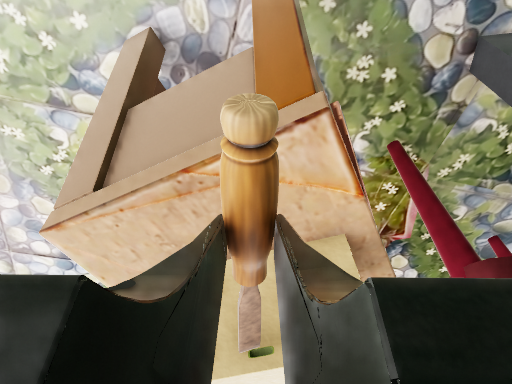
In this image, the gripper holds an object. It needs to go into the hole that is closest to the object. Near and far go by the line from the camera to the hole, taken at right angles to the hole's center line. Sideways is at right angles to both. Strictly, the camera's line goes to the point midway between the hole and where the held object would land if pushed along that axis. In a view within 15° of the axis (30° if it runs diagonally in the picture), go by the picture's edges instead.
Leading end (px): (249,349)
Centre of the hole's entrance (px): (261,352)
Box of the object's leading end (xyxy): [238, 345, 260, 353]
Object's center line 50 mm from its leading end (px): (250,300)
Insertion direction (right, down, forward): [0.25, 0.74, 0.63]
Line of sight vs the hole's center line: 29°
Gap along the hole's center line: 4.2 mm
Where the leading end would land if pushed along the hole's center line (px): (251,352)
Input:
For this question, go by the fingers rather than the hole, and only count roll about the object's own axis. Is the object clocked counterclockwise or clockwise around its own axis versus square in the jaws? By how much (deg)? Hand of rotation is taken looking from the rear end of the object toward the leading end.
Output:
Counterclockwise, 20°
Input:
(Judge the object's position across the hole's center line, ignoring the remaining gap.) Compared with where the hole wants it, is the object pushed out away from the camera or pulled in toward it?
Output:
Pushed out
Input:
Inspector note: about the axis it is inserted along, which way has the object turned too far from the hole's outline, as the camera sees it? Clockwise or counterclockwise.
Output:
counterclockwise
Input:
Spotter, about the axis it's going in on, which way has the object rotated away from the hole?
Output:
Counterclockwise
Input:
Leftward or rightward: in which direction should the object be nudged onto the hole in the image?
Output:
Rightward
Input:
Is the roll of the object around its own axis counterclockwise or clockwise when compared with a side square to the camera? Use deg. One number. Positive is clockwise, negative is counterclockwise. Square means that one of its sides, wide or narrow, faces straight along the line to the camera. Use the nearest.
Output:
-19
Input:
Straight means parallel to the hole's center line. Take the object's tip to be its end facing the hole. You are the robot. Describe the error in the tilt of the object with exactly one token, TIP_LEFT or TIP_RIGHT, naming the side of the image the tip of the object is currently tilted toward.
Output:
TIP_LEFT
